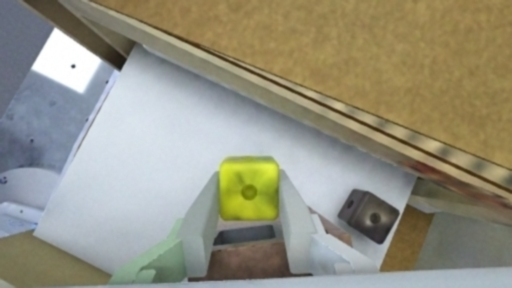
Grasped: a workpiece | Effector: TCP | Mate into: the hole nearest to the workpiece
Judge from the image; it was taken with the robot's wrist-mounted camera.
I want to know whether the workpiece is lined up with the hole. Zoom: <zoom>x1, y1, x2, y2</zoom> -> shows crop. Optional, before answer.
<zoom>170, 138, 320, 288</zoom>
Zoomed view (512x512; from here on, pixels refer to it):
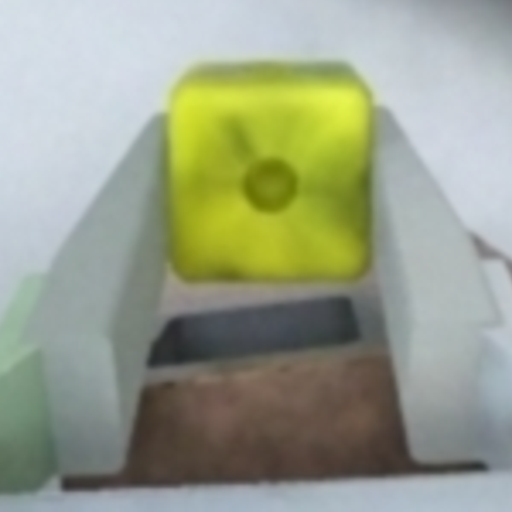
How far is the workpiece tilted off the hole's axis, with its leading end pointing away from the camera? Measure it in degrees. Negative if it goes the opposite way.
11.3
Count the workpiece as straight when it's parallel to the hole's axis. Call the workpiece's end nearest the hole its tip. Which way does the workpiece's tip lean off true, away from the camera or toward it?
Away
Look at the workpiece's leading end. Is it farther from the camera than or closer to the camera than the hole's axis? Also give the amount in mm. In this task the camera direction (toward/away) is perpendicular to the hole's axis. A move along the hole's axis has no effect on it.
Can't tell exactly from this view: probably between 2.0 mm closer and 9.0 mm farther. I'd look again from closer, or from another side.
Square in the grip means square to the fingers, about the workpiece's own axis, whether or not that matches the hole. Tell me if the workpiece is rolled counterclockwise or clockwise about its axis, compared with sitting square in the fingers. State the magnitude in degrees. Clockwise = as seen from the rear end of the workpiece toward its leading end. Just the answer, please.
1.7° counterclockwise
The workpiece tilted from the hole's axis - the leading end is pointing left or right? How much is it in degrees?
6.4° left
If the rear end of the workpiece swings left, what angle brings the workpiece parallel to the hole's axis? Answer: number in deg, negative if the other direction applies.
6.4
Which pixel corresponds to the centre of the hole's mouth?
(255, 328)
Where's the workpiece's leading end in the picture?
(270, 252)
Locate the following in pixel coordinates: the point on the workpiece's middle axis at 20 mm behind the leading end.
(270, 148)
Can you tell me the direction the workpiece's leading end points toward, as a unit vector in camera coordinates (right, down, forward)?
[-0.01, 1.00, 0.08]
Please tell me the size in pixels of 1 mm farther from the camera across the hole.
1.3
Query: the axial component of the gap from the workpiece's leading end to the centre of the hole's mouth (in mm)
12.5
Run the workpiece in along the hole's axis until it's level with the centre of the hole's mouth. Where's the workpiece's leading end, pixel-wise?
(277, 320)
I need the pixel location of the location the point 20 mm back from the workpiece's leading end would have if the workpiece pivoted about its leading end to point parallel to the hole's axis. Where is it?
(258, 146)
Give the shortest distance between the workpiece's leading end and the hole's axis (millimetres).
5.8
